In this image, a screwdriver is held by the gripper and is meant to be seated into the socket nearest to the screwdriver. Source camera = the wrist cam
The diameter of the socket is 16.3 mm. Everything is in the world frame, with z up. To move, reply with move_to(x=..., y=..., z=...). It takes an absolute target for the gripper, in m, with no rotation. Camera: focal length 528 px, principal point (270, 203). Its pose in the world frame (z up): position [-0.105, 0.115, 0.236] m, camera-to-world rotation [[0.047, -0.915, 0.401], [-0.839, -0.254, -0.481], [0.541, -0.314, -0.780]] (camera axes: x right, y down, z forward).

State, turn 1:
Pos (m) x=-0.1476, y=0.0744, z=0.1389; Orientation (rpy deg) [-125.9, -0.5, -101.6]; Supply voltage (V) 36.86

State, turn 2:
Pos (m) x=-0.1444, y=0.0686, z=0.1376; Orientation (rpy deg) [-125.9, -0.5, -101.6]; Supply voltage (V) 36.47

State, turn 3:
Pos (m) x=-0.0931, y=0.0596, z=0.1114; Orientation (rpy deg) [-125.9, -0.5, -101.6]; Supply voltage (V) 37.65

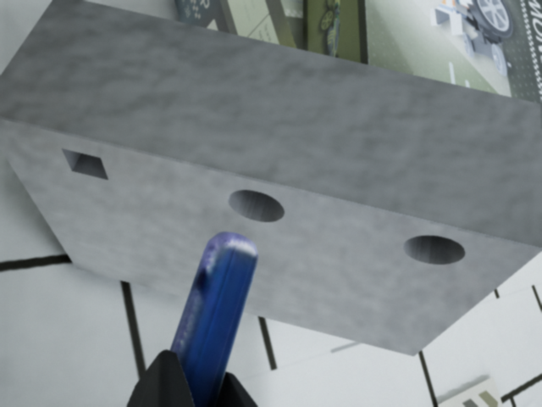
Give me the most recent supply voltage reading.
37.65 V

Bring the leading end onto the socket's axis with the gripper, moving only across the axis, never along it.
move_to(x=-0.0936, y=0.0574, z=0.1124)

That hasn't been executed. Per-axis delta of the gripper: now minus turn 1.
x=0.0545, y=-0.0148, z=-0.0275
